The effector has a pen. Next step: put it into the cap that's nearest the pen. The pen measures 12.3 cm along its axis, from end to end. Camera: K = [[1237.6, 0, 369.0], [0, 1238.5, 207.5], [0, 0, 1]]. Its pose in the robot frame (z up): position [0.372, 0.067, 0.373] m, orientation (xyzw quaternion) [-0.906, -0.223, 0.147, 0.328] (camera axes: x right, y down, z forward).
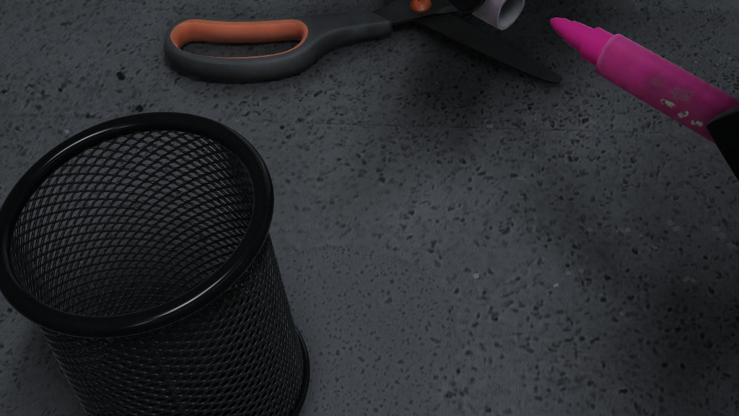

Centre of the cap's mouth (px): [510, 9]
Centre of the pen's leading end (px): [551, 20]
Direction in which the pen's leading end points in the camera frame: [-0.70, -0.52, 0.50]
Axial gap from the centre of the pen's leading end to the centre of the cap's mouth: 17.9 mm

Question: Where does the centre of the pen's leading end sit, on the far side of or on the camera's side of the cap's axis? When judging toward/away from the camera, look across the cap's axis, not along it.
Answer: Camera's side

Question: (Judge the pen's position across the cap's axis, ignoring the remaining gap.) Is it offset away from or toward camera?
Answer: Toward

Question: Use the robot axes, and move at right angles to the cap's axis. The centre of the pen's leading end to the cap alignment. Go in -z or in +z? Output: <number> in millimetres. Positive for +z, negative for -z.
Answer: -5.2

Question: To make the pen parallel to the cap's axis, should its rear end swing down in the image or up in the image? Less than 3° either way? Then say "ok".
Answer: ok

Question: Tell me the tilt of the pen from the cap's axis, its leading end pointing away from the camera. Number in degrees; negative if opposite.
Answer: -1

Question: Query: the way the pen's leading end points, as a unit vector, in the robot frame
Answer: [-0.96, 0.27, 0.05]

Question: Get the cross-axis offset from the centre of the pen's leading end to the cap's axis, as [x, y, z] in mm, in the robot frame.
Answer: [-0.3, -0.3, -5.2]

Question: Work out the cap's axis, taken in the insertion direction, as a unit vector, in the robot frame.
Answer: [-0.96, 0.27, 0.04]
